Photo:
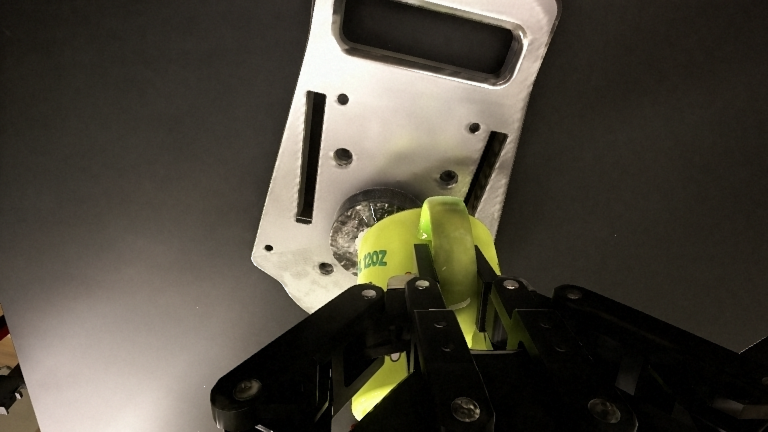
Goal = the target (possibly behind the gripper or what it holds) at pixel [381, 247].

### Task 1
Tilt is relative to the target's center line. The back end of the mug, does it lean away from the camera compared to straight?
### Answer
Yes
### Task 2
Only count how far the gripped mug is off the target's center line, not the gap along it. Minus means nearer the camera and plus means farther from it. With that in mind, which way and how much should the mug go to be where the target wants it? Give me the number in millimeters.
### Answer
+5.7 mm
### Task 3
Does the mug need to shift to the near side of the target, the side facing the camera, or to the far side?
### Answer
far
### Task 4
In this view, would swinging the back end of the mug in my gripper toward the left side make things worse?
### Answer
No
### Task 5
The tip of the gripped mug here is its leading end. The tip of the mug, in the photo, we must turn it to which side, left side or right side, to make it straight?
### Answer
right
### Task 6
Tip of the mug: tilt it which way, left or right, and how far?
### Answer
2.5° to the right
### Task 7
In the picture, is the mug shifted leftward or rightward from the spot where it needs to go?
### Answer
It's shifted rightward.
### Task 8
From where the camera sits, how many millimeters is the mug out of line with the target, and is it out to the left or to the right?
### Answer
29.3 mm, to the right
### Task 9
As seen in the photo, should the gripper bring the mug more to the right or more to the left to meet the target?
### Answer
It should bring it more to the left.
